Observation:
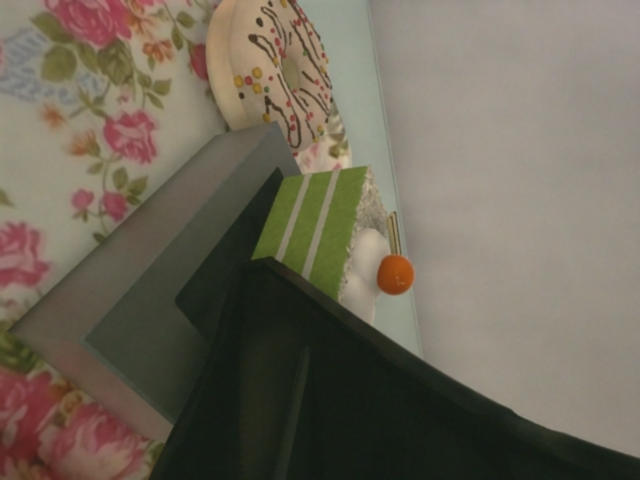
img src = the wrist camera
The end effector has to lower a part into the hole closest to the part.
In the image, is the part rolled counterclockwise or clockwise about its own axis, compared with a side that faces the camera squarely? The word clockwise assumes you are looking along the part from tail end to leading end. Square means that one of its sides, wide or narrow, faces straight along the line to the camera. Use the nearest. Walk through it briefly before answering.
Across its leading end, its midline runs from (242, 361) to (298, 203)
Square to the camera, that would run from (274, 367) to (274, 179)
So it's rolled about 35° clockwise
So: Clockwise
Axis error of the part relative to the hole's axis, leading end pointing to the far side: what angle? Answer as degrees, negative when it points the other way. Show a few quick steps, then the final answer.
Leading end at (274, 271)
30 mm back along its center line: (359, 270)
If it were straight, that would be at (355, 271)
The difference has a component of 4.5 px to the far side
At about 1.43 px/mm, that's 4.5 / 1.43 = 3.1 mm
Its tail end leans asin(3.1 / 30) = 6° that way, so its leading end points to the near side
So: -6
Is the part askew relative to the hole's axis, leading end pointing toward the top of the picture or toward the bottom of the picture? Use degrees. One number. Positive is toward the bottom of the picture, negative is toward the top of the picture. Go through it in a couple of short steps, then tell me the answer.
Leading end at (274, 271)
30 mm back along its center line: (359, 270)
If it were straight, that would be at (355, 271)
The difference has a component of 0.1 px toward the top of the picture
At about 3.34 px/mm, that's 0.1 / 3.34 = 0.0 mm
Its tail end leans asin(0.0 / 30) = 0° that way
So: 0
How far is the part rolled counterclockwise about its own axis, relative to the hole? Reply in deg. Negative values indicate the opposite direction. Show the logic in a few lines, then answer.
Across its leading end, its midline runs from (242, 361) to (298, 203)
Matched to the hole, that would run from (233, 351) to (303, 214)
So it's rolled about 10° counterclockwise
So: 10
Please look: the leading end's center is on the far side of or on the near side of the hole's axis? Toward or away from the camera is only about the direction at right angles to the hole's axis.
Far side
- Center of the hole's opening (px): (256, 257)
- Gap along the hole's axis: 6.0 mm
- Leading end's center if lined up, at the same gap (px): (270, 257)
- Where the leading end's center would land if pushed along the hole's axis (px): (260, 271)
